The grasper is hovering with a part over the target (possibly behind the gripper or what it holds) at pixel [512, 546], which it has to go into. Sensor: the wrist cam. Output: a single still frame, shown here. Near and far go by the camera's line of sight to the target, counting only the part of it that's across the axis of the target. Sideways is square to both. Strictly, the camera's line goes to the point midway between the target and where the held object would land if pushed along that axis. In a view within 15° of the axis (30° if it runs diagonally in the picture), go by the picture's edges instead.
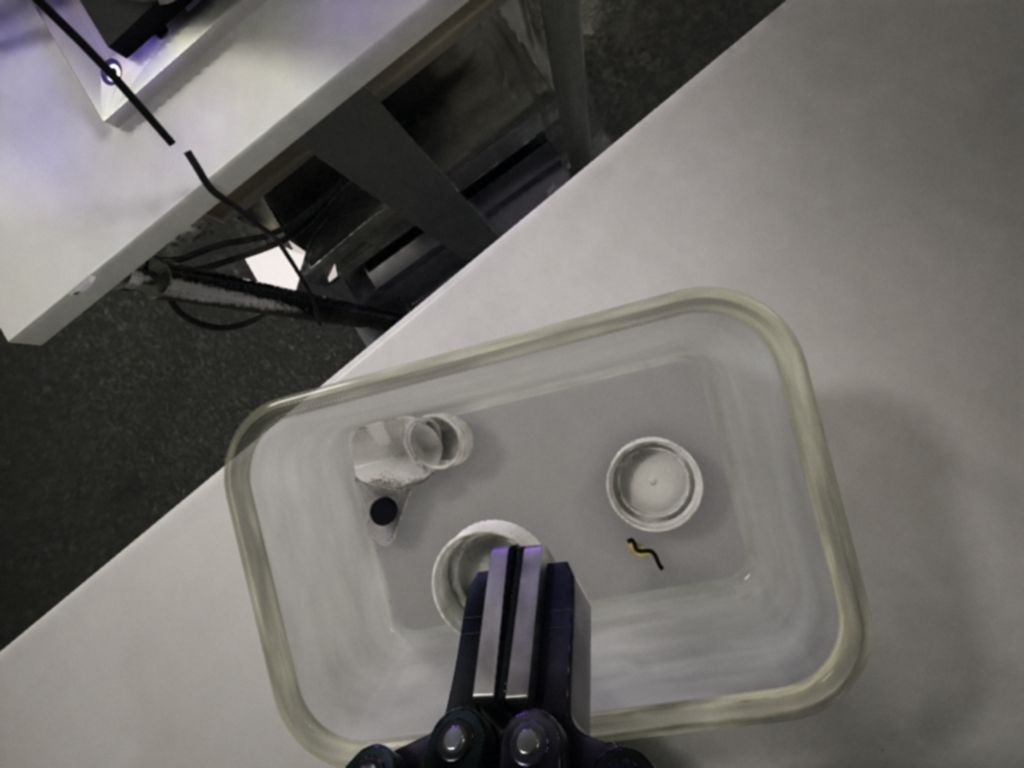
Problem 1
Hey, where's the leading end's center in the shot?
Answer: (498, 574)
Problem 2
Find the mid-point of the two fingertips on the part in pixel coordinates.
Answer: (534, 561)
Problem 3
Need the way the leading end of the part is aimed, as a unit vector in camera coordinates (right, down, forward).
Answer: [0.23, -0.07, 0.97]
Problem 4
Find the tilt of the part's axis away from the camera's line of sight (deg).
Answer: 27
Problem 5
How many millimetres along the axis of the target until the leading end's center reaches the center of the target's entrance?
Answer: 3 mm
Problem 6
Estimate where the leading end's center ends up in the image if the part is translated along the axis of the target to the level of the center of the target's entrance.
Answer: (500, 570)
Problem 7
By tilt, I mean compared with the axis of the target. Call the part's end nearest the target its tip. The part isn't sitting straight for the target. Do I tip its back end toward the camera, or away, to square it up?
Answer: Toward
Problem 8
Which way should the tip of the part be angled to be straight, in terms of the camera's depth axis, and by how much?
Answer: Away from the camera, 3°
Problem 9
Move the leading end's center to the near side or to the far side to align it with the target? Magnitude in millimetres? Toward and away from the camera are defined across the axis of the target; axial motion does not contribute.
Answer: 8 mm to the near side
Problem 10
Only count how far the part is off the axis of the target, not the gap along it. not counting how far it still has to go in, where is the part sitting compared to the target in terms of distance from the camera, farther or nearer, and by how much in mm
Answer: farther, 8 mm
